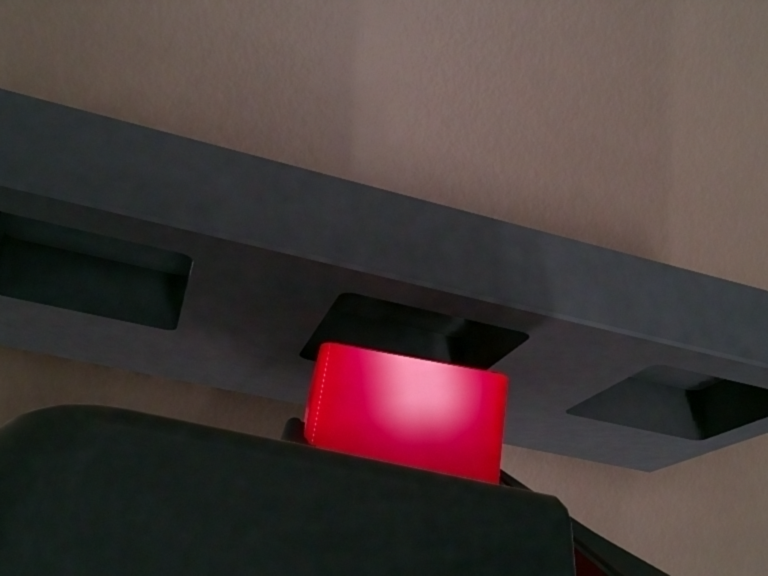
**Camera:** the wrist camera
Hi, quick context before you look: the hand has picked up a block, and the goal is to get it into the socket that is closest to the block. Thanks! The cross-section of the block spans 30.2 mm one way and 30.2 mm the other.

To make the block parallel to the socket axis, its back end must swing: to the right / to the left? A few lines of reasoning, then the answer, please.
Leading end at (401, 383)
10 mm back along its center line: (393, 440)
If it were straight, that would be at (395, 439)
The difference has a component of 2.2 px to the left
At about 5.98 px/mm, that's 2.2 / 5.98 = 0.4 mm
Its back end leans asin(0.4 / 10) = 2° that way, so its leading end points to the right
Answer: right

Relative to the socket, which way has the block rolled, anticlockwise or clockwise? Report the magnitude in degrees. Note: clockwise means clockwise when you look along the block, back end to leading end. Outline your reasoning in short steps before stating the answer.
Across its leading end, its midline runs from (315, 367) to (486, 398)
Matched to the socket, that would run from (317, 363) to (481, 401)
So it's rolled about 9° anticlockwise
Answer: anticlockwise, 9 degrees
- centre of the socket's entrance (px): (407, 346)
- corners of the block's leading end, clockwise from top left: (321, 339), (511, 374), (466, 418), (309, 390)
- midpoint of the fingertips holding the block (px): (374, 452)
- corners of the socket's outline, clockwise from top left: (342, 290), (534, 334), (458, 391), (296, 357)
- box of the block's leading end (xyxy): [309, 339, 511, 418]
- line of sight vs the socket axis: 68 degrees
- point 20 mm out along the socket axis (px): (396, 458)
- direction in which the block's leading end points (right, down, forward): [0.14, -0.91, 0.39]
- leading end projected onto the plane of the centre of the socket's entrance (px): (405, 346)
